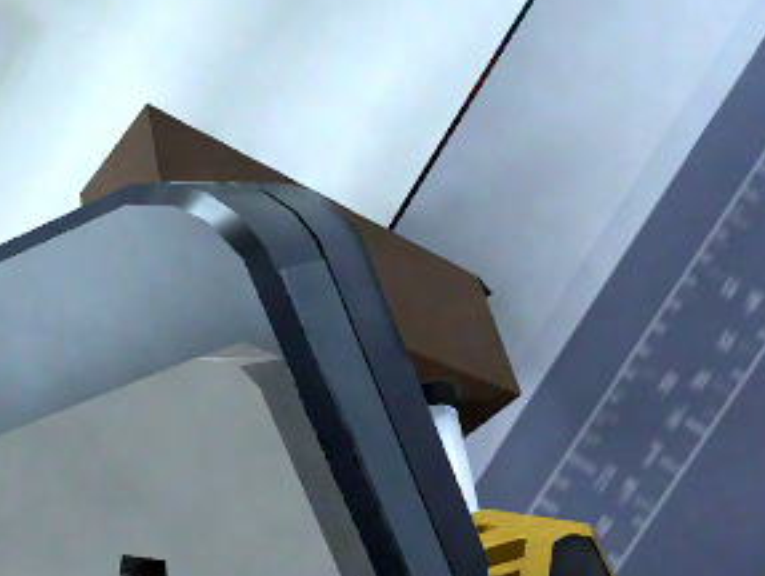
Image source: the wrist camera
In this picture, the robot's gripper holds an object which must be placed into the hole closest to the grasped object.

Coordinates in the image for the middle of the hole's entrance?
x=430, y=397
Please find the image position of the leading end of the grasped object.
x=436, y=416
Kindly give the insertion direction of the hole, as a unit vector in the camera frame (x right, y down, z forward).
[-0.26, -0.84, 0.48]
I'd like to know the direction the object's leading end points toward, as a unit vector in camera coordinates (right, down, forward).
[-0.15, -0.86, 0.49]
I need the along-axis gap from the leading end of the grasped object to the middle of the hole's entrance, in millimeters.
1.6
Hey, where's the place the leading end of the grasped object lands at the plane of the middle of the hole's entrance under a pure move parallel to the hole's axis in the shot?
x=434, y=409
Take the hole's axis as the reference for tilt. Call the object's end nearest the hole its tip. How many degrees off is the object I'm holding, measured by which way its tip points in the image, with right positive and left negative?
6°
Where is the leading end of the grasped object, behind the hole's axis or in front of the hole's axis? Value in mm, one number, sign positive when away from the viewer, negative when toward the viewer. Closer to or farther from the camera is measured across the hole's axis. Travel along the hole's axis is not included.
4.5
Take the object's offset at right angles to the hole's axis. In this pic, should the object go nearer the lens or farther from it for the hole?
Nearer
